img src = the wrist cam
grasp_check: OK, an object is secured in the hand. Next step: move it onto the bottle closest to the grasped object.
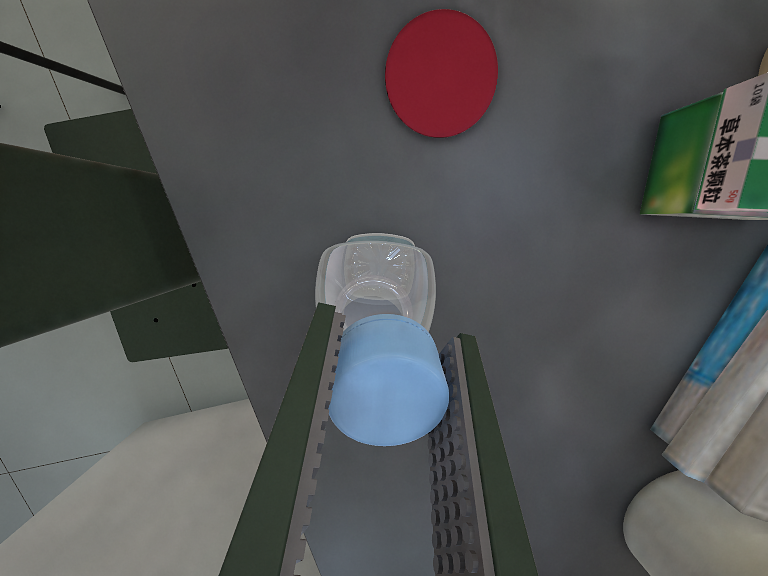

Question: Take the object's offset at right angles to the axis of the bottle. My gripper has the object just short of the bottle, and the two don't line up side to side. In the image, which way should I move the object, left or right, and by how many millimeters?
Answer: Left, 5.2 mm
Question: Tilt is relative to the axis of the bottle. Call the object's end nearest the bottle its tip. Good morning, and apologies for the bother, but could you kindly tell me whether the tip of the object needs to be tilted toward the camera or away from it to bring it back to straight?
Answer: Away
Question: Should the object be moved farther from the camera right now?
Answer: No
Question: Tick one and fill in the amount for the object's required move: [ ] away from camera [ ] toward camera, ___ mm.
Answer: Toward camera, 1.4 mm
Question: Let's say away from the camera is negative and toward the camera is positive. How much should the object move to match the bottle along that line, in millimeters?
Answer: +1.4 mm
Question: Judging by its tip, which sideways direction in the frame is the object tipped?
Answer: Left
